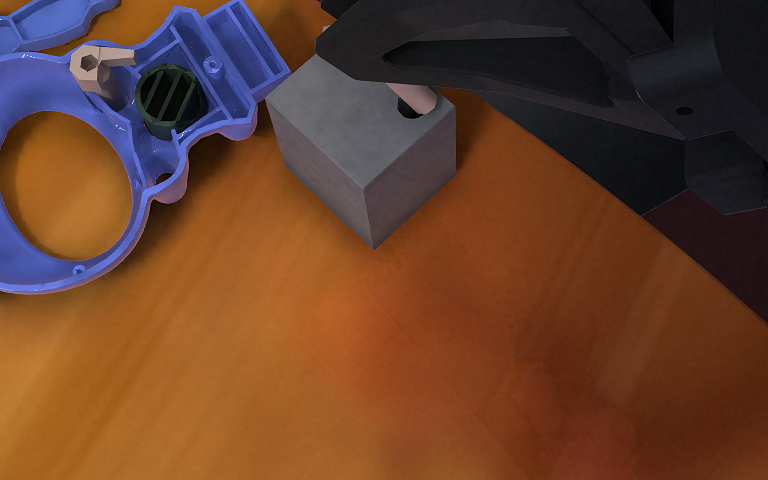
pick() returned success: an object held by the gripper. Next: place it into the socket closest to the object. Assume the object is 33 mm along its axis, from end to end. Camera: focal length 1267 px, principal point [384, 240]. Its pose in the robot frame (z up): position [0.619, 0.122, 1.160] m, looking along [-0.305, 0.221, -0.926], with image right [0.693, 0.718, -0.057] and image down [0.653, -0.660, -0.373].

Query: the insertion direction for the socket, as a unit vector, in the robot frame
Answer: [0.00, 0.00, -1.00]

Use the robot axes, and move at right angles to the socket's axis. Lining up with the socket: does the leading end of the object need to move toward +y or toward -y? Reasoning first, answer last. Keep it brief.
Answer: Move to the right ≈ -3.1 mm, along [0.66, 0.75, 0.00]
Move further from the camera ≈ 1.2 mm, along [-0.75, 0.66, 0.00]
y: -3.1 × 0.75 + 1.2 × 0.66 = -1.5 mm
Answer: -y

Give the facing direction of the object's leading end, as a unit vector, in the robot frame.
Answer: [0.32, 0.29, -0.90]

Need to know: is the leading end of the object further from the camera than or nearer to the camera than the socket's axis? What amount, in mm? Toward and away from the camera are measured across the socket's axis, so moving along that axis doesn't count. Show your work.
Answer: Leading end at [425, 101], socket at [412, 104]
Gap along the axis ≈ 3.1 mm
Pushed straight in, it lands at [425, 108]
Its miss has a component of 4.5 px nearer to the camera
Scale that way ≈ 3.76 px/mm
Offset = 4.5 / 3.76 = 1.2 mm
Answer: nearer, 1.2 mm

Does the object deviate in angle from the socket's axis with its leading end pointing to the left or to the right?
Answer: right

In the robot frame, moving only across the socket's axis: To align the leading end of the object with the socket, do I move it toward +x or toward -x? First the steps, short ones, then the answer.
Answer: Move to the right ≈ -3.1 mm, along [0.66, 0.75, 0.00]
Move further from the camera ≈ 1.2 mm, along [-0.75, 0.66, 0.00]
x: -3.1 × 0.66 + 1.2 × -0.75 = -2.9 mm
Answer: -x

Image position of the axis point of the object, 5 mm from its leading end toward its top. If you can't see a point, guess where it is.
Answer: [415, 92]

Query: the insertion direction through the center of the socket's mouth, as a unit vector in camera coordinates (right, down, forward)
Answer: [0.06, 0.37, 0.93]

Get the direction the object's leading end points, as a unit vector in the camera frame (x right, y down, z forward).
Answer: [0.48, 0.35, 0.80]

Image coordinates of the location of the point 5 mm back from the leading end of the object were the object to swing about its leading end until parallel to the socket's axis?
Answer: [424, 91]

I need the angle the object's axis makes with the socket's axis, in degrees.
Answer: 26°

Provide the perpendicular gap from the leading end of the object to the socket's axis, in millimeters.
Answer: 3.3 mm
